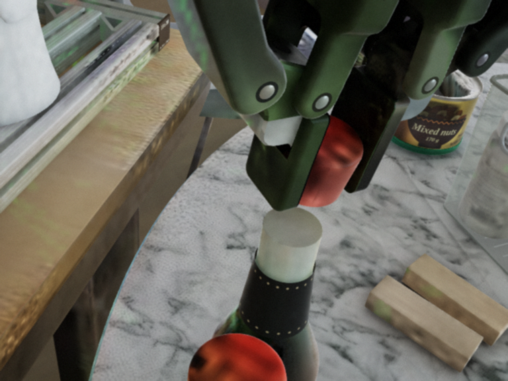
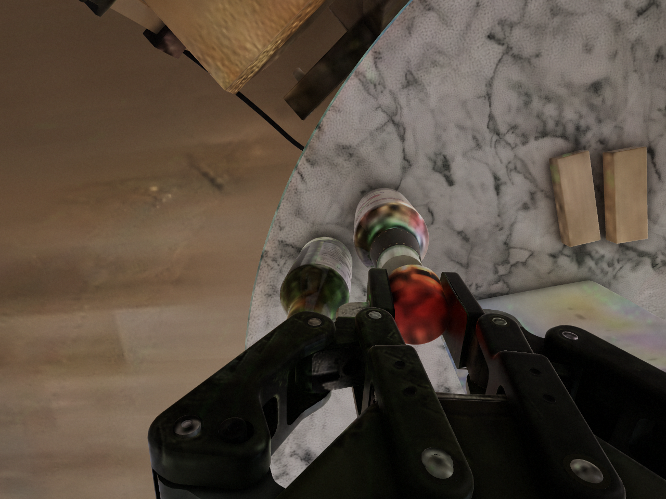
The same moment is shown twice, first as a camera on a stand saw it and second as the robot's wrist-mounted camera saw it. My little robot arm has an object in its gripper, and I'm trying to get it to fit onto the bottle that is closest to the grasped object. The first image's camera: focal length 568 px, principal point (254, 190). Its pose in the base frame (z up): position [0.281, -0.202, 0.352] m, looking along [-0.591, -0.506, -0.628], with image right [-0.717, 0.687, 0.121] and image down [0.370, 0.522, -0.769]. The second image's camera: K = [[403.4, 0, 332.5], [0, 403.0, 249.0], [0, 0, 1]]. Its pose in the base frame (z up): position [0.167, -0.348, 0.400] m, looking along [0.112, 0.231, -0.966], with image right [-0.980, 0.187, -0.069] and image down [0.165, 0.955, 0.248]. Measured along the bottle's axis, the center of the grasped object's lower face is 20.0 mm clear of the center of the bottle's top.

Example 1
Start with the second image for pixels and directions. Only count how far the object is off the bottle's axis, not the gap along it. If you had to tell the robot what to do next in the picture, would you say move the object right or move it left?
I'd say move it left.

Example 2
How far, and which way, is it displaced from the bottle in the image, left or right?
2 mm right

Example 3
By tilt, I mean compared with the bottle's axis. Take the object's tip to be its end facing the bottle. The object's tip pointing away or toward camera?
toward

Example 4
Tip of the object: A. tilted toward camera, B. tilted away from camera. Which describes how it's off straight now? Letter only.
A
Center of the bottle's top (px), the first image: (292, 225)
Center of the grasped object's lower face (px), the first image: (305, 178)
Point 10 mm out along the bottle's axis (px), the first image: (297, 204)
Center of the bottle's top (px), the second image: (402, 277)
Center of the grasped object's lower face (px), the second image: (411, 290)
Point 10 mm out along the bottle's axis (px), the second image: (404, 284)
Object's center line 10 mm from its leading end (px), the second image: (414, 303)
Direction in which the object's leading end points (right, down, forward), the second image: [0.04, -0.41, 0.91]
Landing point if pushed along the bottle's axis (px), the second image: (405, 275)
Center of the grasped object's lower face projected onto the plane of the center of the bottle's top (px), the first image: (295, 223)

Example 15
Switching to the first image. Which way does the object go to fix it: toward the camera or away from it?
Toward the camera, 2 mm.
